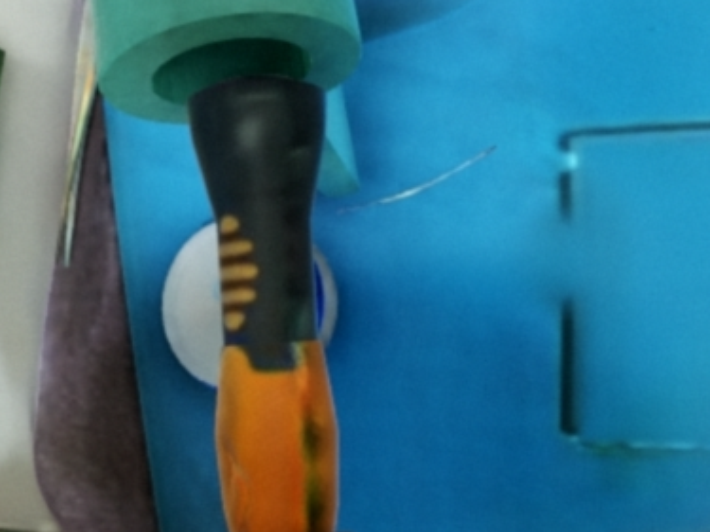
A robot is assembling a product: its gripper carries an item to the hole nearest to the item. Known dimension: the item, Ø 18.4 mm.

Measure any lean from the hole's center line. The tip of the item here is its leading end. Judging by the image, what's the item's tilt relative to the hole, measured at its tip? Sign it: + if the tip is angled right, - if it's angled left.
5°
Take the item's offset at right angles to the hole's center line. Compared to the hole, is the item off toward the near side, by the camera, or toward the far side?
Toward the far side, 1.6 mm.
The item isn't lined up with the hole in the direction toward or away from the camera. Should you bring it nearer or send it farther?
Nearer
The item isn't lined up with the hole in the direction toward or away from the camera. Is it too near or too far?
Too far
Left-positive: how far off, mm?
-2.9 mm
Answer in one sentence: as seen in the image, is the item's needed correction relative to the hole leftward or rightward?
Its needed correction is leftward.
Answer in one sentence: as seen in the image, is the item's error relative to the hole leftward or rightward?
Its error is rightward.
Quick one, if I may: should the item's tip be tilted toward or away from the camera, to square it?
Away
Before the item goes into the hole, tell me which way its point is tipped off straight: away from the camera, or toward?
Toward
